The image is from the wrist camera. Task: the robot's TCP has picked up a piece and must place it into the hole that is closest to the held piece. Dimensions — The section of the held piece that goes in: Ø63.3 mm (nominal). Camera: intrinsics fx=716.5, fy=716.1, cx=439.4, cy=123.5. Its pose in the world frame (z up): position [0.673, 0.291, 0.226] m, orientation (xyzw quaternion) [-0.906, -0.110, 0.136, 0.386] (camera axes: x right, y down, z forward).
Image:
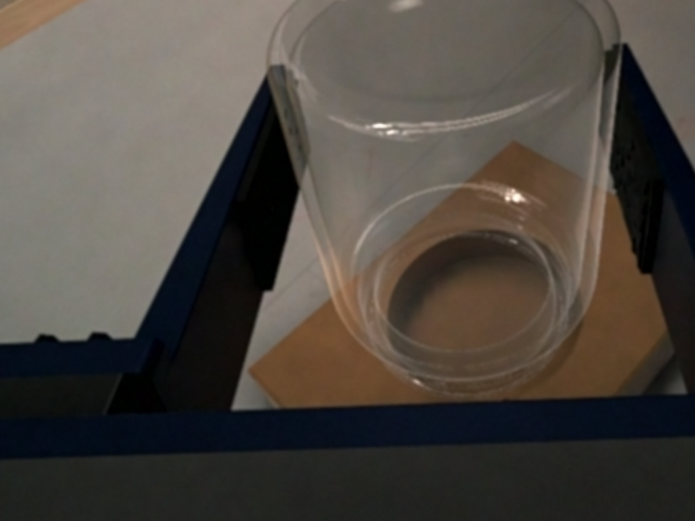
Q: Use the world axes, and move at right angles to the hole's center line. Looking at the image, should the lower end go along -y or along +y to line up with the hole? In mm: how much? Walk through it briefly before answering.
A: Move right ≈ 5.2 mm, along [0.89, 0.46, 0.00]
Move to the far side ≈ 11.6 mm, along [-0.46, 0.89, 0.00]
y: 5.2 × 0.46 + 11.6 × 0.89 = 12.7 mm
Answer: +y, 12.7 mm

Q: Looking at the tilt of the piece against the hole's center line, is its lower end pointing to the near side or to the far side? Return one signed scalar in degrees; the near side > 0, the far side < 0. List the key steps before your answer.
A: If it were straight, the piece would be seen about 34° from end-on
It's seen about 35° from end-on
Its upper end leans 35 - 34 = 1° to the far side, so its lower end points to the near side
Answer: 1

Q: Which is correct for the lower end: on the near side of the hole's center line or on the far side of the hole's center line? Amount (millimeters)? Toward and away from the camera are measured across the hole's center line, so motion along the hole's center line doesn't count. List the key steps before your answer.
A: Lower end at (466, 306), hole at (482, 307)
Gap along the axis ≈ 19.7 mm
Pushed straight in, it lands at (474, 340)
Its miss has a component of 31.0 px to the near side
Scale that way ≈ 2.67 px/mm
Offset = 31.0 / 2.67 = 11.6 mm
Answer: near side, 11.6 mm

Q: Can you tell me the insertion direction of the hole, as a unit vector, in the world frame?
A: [0.00, 0.00, -1.00]

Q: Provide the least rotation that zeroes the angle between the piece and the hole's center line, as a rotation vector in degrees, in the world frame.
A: [3, -4, 0]

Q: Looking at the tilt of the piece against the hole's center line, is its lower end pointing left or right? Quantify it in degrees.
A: left, 5°
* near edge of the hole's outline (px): (505, 398)
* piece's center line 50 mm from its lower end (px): (456, 192)
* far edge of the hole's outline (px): (464, 232)
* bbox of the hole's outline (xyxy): [387, 230, 582, 401]
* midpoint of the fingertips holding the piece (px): (450, 101)
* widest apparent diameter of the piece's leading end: 201 px
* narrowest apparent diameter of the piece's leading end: 170 px
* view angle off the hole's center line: 34°
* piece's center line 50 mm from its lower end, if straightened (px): (439, 198)
